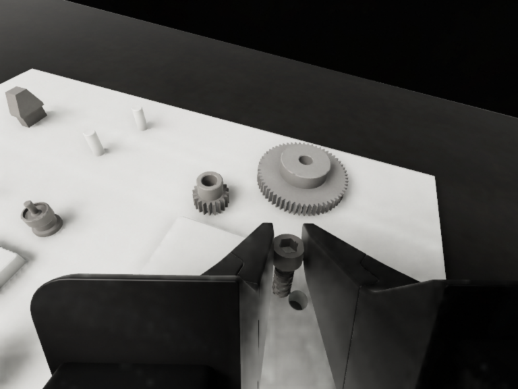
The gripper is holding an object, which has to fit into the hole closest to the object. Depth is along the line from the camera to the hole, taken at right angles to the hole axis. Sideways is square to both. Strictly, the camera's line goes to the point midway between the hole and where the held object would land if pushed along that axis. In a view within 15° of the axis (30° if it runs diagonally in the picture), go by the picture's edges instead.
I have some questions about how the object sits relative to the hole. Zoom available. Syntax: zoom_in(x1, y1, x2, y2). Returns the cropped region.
zoom_in(230, 230, 330, 330)
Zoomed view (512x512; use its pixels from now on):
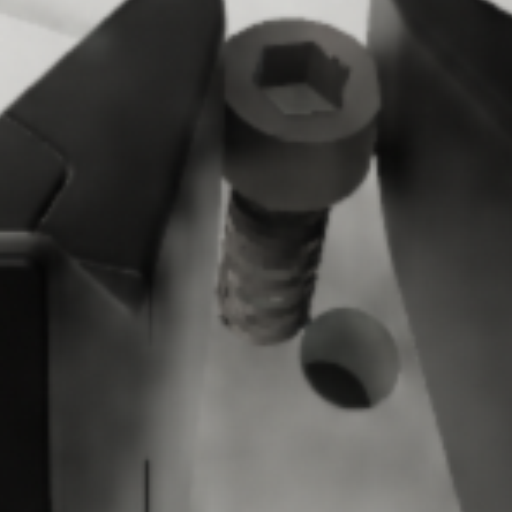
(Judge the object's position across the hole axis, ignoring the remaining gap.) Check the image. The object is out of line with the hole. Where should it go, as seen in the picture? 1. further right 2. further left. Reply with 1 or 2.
1
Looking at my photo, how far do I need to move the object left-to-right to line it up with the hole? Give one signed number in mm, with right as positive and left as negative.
+8.8 mm
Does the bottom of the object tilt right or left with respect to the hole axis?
Right
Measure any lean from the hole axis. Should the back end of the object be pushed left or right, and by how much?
Right, 6°
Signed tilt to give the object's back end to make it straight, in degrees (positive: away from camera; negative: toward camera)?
-11°
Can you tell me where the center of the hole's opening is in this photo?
(350, 356)
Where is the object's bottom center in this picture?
(262, 303)
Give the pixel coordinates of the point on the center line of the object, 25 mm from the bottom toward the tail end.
(295, 105)
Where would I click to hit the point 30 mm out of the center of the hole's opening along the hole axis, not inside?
(420, 213)
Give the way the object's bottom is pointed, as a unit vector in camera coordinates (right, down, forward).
[-0.05, 0.80, 0.59]
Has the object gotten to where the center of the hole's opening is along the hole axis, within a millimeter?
No
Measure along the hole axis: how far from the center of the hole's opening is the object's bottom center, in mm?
9.4 mm
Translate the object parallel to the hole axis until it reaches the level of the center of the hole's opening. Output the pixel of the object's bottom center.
(249, 343)
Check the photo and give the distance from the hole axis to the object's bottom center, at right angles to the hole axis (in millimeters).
9.3 mm
